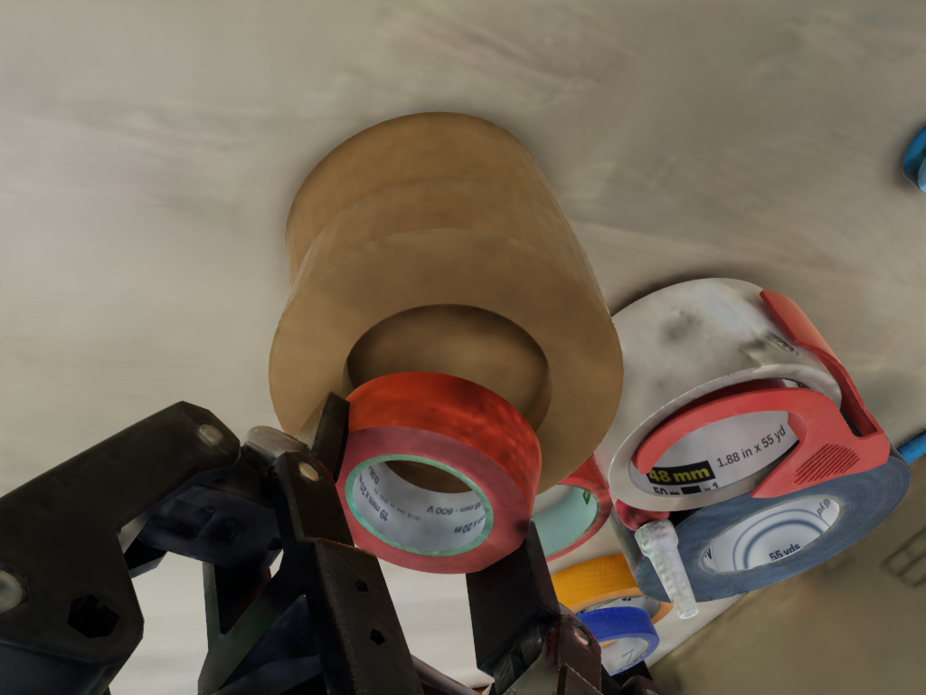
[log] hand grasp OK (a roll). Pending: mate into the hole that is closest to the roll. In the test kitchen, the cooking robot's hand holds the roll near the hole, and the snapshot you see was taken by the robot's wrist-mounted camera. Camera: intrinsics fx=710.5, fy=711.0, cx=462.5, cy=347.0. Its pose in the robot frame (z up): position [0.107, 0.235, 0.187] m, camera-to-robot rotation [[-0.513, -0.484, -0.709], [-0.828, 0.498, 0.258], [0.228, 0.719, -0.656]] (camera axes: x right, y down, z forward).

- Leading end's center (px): [437, 449]
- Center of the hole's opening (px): [447, 393]
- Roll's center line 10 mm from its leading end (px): [428, 478]
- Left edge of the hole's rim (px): [341, 392]
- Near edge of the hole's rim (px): [448, 301]
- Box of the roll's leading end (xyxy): [336, 369, 542, 517]
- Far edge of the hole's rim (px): [446, 471]
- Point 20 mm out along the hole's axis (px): [447, 445]
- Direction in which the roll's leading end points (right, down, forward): [0.18, -0.60, 0.78]
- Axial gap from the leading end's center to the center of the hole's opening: 9 mm
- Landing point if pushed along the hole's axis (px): [437, 427]
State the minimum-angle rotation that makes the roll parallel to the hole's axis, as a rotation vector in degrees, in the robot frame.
[12, -3, -4]
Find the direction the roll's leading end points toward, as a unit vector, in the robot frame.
[-0.35, -0.25, -0.90]
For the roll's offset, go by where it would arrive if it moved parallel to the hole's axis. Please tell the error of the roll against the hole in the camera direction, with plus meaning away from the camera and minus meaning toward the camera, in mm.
+11 mm
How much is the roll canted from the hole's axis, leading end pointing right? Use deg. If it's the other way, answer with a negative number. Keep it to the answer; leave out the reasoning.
12
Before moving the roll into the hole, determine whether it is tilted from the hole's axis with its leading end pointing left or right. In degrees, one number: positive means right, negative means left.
12
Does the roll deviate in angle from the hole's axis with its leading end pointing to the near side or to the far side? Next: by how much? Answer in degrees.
5 deg to the near side
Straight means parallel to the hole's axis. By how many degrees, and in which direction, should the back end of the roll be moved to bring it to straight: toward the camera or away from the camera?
5°, toward the camera
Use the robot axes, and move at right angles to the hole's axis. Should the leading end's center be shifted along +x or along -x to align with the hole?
+x
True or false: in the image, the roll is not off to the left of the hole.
False
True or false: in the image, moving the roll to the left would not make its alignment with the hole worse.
False
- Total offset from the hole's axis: 12 mm
